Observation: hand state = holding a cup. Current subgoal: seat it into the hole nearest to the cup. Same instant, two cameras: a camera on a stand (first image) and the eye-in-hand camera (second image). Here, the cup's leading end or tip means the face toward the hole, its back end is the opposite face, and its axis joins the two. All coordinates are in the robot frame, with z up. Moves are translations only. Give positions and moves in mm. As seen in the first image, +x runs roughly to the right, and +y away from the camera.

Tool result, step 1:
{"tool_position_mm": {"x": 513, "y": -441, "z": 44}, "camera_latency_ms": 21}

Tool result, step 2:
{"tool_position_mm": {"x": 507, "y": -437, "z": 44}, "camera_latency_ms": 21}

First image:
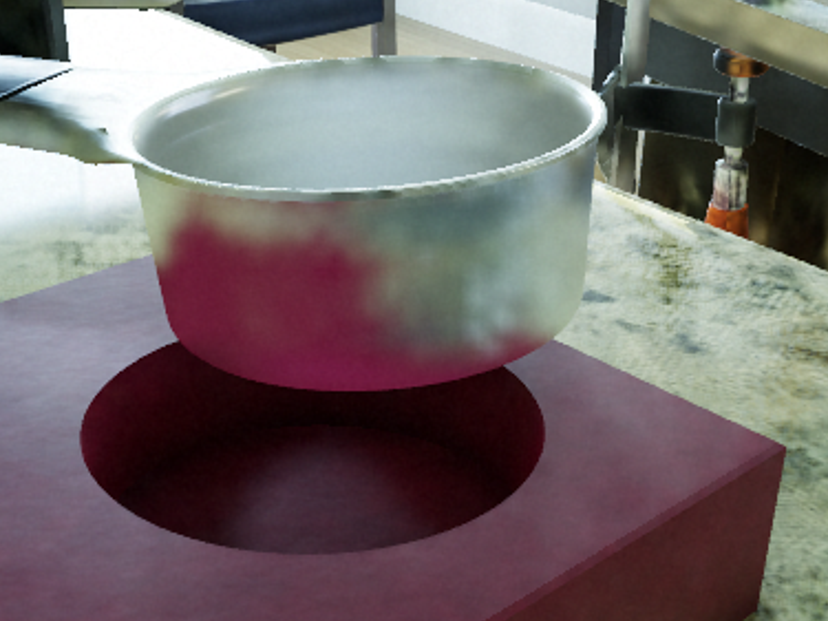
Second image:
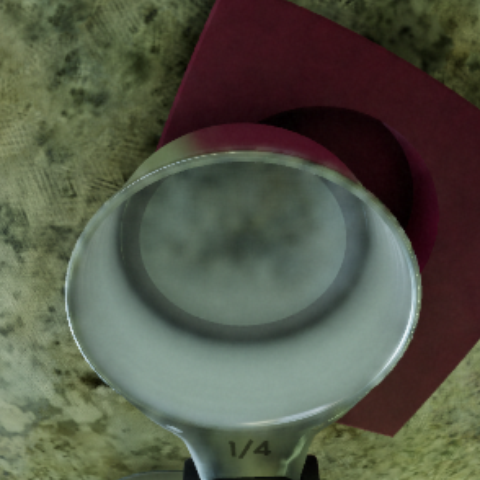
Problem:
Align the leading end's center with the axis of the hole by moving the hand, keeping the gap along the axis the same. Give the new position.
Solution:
{"x": 498, "y": -452, "z": 44}
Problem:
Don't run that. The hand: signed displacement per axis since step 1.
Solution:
{"x": -6, "y": 4, "z": 0}
